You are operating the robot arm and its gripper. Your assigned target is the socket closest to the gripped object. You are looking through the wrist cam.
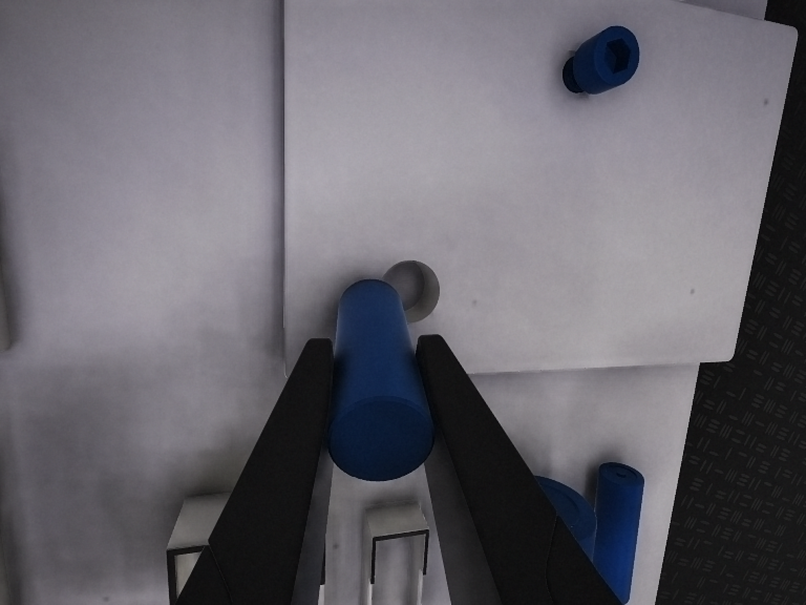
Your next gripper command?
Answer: Swing the gripped object's rear end 8° right and 12° up in the image, pivoting on its leading end. Shift the gripped object 11.2 mm right and 2.9 mm up in the image. Then push it straight in.
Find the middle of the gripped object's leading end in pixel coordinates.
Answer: [370, 308]
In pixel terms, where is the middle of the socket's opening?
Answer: [409, 292]
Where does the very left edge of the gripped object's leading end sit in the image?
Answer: [338, 307]
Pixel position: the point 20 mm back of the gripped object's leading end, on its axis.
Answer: [373, 346]
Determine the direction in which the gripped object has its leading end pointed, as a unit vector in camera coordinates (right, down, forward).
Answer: [-0.10, -0.39, 0.91]
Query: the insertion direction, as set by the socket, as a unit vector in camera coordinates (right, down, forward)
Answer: [-0.25, -0.19, 0.95]
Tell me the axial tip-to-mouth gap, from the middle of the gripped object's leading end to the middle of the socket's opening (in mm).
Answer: 3.5
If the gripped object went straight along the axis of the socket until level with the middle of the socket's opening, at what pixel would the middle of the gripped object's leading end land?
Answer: [368, 305]
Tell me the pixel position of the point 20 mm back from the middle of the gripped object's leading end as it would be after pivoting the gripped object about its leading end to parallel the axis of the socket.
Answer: [387, 327]
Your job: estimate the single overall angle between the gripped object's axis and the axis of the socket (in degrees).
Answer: 14
